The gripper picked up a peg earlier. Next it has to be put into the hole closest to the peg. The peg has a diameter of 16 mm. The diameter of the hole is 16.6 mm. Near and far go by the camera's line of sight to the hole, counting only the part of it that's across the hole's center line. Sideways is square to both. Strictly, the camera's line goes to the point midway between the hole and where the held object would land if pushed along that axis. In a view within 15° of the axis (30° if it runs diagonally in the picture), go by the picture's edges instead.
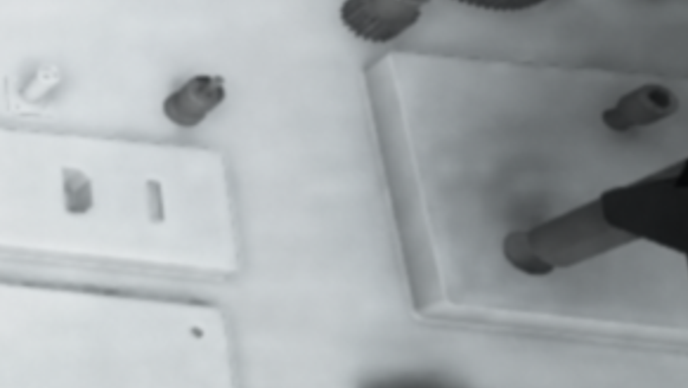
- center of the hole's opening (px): x=529, y=252
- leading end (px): x=551, y=246
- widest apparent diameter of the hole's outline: 57 px
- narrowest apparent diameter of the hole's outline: 38 px
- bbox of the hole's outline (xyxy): [503, 230, 555, 274]
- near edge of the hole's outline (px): x=509, y=260
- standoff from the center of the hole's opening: 9.2 mm
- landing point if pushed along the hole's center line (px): x=526, y=256

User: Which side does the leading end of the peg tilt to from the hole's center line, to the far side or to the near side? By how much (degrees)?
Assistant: 1 degree to the near side

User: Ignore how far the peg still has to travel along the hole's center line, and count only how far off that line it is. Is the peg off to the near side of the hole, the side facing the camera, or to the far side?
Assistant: near

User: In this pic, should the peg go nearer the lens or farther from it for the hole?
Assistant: Farther
